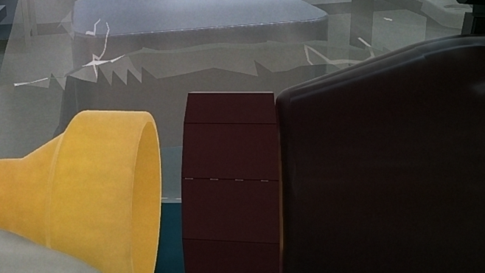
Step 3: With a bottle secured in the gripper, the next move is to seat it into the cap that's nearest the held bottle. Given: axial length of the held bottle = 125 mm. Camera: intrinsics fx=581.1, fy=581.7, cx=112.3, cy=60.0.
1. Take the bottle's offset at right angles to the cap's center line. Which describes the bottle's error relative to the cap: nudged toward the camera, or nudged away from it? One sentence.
It's nudged toward the camera.
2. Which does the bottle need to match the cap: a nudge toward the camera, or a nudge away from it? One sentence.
It needs a nudge away from the camera.
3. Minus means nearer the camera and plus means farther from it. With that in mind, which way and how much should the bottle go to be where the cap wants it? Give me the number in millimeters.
+23 mm
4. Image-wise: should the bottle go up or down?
Down
